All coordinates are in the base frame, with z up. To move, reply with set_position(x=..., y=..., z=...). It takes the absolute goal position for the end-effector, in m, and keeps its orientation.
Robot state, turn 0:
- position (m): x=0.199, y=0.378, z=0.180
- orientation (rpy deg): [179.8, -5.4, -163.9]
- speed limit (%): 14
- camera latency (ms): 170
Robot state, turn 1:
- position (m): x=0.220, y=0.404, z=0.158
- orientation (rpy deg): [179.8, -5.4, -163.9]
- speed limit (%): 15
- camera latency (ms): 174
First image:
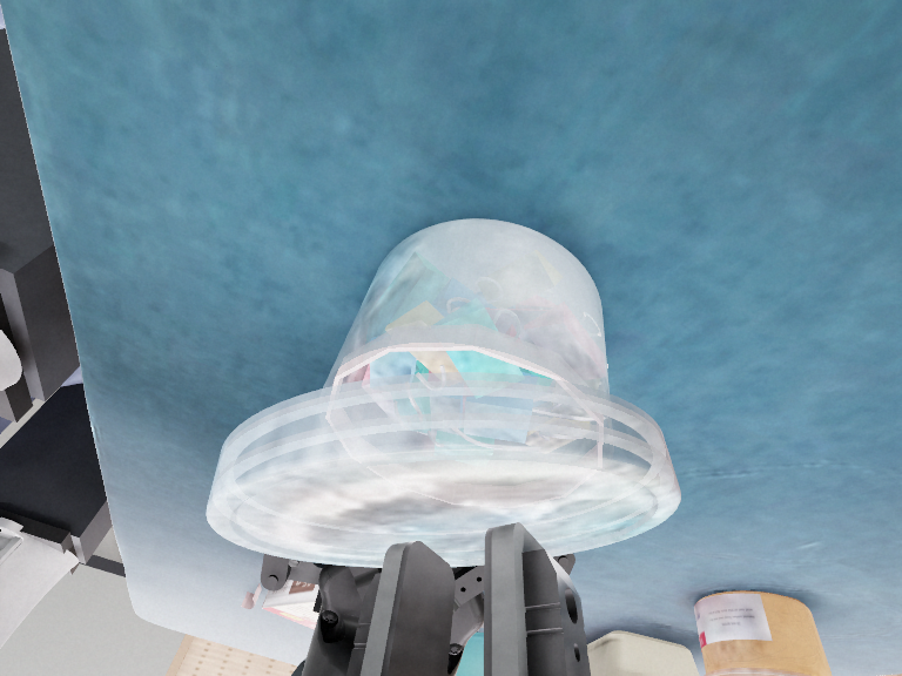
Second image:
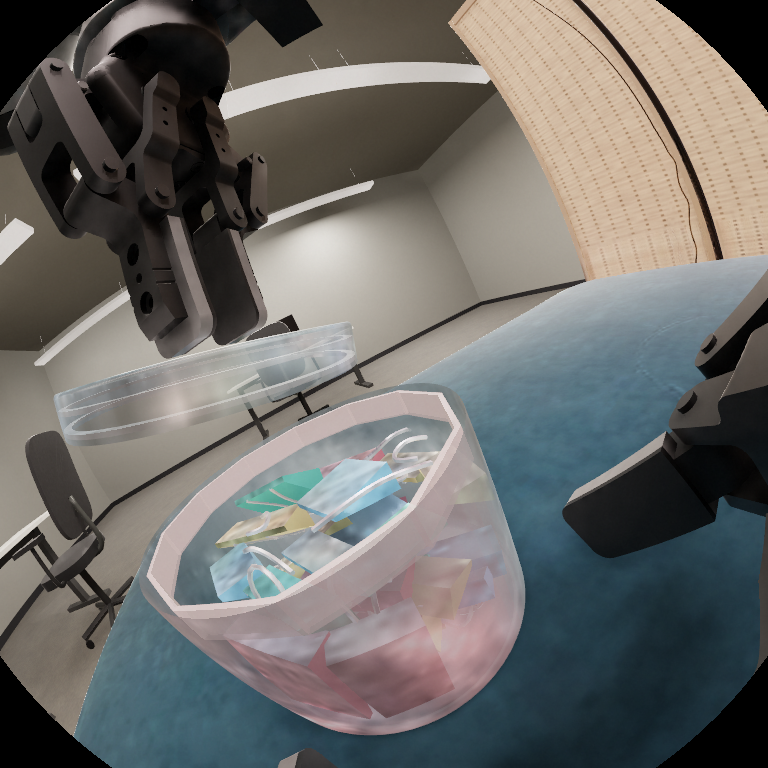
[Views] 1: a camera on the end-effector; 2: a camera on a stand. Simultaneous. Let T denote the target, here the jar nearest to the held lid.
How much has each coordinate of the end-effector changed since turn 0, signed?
x=0.021, y=0.026, z=-0.022
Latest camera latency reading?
174 ms
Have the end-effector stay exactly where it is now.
set_position(x=0.220, y=0.404, z=0.158)
